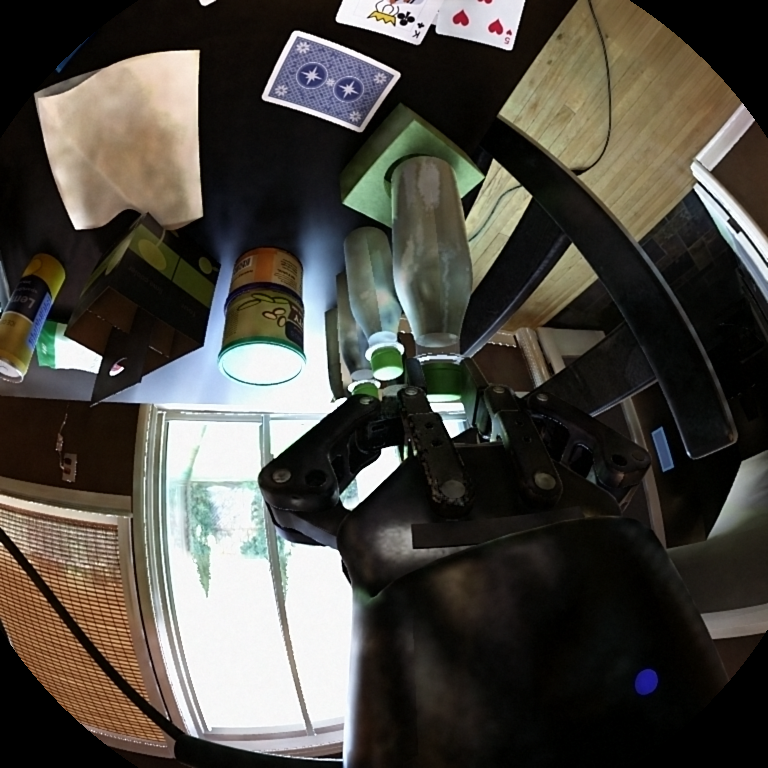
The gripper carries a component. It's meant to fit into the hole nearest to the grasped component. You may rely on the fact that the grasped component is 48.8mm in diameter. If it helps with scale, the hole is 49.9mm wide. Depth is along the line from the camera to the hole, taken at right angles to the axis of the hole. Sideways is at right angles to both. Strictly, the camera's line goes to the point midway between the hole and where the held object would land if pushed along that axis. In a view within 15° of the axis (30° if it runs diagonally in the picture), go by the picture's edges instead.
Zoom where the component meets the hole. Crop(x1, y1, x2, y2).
crop(220, 70, 620, 470)
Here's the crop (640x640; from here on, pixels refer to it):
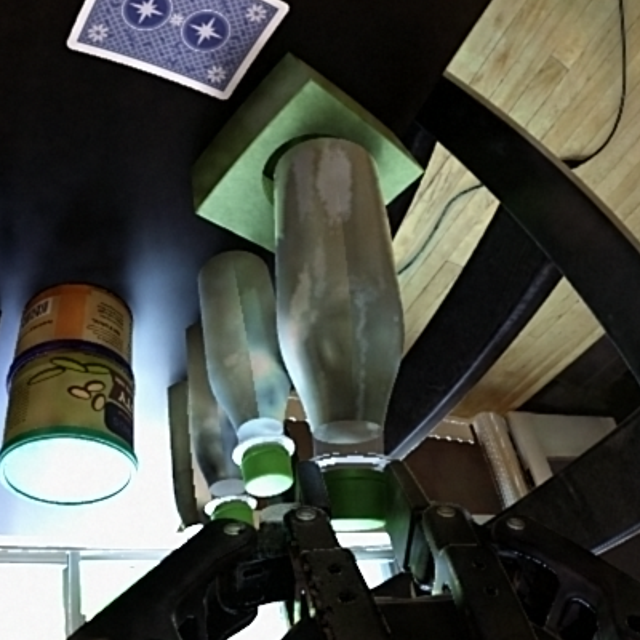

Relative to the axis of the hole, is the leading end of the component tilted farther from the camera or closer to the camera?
Closer

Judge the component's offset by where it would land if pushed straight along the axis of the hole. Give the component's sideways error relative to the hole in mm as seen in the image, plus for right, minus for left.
+6.2 mm

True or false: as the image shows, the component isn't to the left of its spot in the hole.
True

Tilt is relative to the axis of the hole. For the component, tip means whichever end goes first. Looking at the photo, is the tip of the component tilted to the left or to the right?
To the right.
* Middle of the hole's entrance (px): (313, 177)
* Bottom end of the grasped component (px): (326, 176)
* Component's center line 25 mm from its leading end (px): (330, 212)
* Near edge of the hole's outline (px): (292, 138)
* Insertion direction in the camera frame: [-0.14, -0.90, 0.41]
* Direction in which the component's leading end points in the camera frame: [0.00, -0.98, 0.20]
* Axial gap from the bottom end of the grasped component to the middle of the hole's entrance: 7.4 mm
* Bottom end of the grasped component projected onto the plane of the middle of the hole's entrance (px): (322, 169)
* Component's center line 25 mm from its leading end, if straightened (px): (340, 202)
